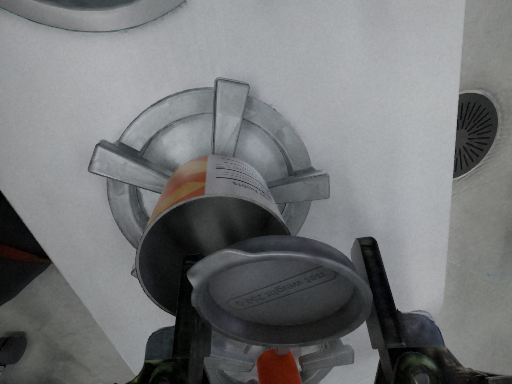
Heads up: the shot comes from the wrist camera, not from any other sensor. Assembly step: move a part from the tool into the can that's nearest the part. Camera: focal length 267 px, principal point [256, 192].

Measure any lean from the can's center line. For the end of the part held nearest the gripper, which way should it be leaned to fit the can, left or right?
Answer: right

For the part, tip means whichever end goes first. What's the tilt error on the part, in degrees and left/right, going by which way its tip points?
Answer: 12° right

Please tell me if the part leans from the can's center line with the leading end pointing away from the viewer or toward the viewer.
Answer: Toward

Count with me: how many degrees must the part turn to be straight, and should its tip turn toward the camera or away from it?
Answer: 14 degrees, away from the camera.

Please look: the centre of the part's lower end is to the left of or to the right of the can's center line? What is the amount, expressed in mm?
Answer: 22.6 mm right

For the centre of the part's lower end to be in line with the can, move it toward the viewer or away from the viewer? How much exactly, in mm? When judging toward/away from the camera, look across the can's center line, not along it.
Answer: 8.6 mm toward

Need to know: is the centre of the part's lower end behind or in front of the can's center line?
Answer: Behind

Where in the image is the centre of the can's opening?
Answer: [218, 265]

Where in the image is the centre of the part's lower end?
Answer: [279, 287]

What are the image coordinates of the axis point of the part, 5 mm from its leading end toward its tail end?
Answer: [279, 298]

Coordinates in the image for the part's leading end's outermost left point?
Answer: [205, 287]

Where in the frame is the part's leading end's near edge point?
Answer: [271, 235]

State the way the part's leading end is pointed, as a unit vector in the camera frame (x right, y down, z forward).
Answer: [0.05, -0.62, 0.78]

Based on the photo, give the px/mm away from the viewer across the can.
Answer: 2.0

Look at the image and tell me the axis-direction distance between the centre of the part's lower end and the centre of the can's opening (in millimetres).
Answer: 9.9

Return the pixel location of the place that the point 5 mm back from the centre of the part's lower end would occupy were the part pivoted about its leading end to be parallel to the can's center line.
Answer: [282, 296]

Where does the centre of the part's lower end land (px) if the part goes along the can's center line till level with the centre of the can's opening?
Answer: [274, 270]
